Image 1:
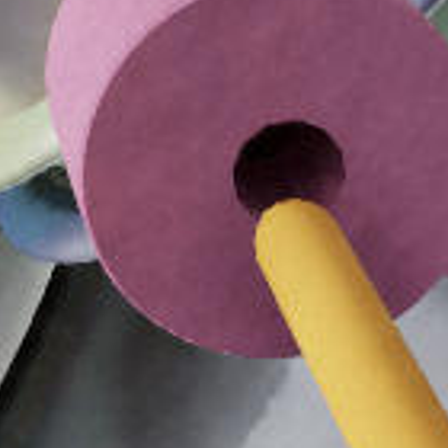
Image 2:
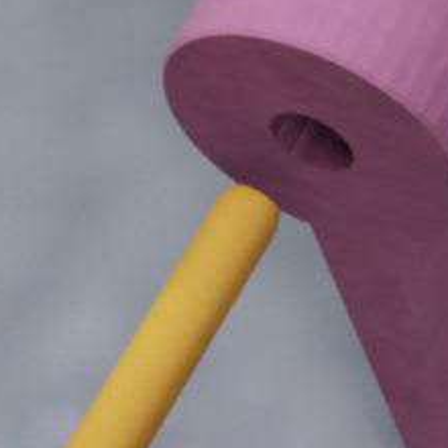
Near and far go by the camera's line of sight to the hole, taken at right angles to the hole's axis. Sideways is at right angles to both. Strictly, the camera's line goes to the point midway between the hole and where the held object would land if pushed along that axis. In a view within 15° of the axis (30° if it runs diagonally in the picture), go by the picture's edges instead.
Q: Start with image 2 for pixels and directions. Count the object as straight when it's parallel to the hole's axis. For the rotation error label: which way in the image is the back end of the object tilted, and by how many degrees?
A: Left, 2°
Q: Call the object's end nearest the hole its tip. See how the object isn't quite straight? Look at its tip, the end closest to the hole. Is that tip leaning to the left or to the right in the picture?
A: Right
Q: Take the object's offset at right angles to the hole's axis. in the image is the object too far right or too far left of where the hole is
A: too far left
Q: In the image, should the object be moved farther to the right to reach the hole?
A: Yes
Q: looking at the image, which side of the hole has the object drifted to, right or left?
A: left
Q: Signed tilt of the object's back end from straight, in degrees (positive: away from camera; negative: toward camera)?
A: +9°
